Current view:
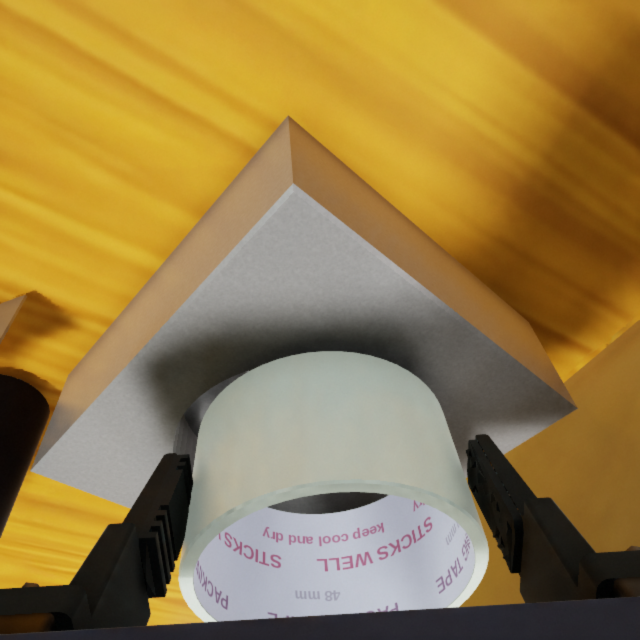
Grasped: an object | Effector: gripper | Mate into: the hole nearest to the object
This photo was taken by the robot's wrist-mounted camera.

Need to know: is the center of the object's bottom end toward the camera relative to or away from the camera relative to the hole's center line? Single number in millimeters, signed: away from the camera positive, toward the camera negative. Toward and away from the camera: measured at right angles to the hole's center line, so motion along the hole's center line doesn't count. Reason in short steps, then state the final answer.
Leading end at (323, 445), hole at (300, 453)
Gap along the axis ≈ 4.7 mm
Pushed straight in, it lands at (322, 434)
Its miss has a component of 16.4 px toward the camera
Scale that way ≈ 1.81 px/mm
Offset = 16.4 / 1.81 = 9.1 mm
Answer: -9.1
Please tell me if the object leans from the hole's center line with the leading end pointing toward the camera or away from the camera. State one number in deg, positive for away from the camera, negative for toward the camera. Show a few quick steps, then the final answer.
If it were straight, the object would be seen about 52° from end-on
It's seen about 49° from end-on
Its rear end leans 52 - 49 = 3° toward the camera, so its leading end points away from the camera
Answer: 3
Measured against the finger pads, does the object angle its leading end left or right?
left
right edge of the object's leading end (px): (444, 436)
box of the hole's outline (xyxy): [173, 361, 423, 521]
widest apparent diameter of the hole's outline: 251 px
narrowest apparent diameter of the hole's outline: 159 px
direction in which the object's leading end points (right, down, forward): [-0.07, -0.58, 0.81]
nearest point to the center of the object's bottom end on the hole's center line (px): (301, 463)
